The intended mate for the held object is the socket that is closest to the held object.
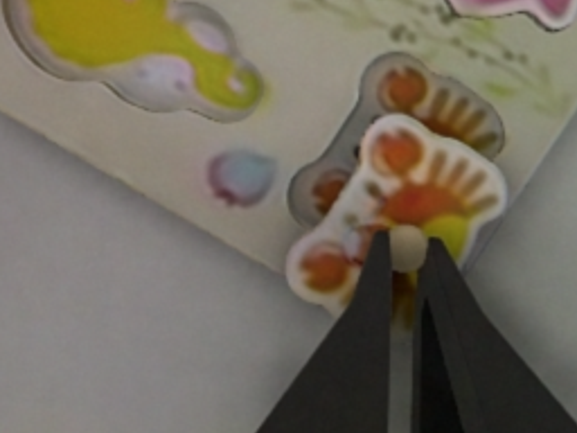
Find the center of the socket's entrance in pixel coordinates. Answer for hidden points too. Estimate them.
(395, 166)
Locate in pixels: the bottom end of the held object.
(396, 228)
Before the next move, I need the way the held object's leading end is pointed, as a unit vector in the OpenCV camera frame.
[-0.16, -0.13, 0.98]
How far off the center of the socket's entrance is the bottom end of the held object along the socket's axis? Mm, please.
Unclear when looking along the axis: probably 3 to 22 mm. A side view would settle it.
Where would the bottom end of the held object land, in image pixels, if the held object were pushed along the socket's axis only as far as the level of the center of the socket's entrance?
(396, 223)
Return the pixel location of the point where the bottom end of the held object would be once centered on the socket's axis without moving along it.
(395, 170)
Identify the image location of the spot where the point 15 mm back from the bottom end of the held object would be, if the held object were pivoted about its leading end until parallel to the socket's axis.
(397, 242)
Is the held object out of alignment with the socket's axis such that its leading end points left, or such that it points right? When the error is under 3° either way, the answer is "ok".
left
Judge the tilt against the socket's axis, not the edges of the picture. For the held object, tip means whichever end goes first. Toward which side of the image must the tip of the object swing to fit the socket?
Right
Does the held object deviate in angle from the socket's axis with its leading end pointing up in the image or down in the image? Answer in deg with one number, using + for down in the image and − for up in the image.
-3
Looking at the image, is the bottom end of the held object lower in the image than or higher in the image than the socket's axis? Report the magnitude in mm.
lower, 16.0 mm
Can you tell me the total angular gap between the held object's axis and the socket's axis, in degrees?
6°
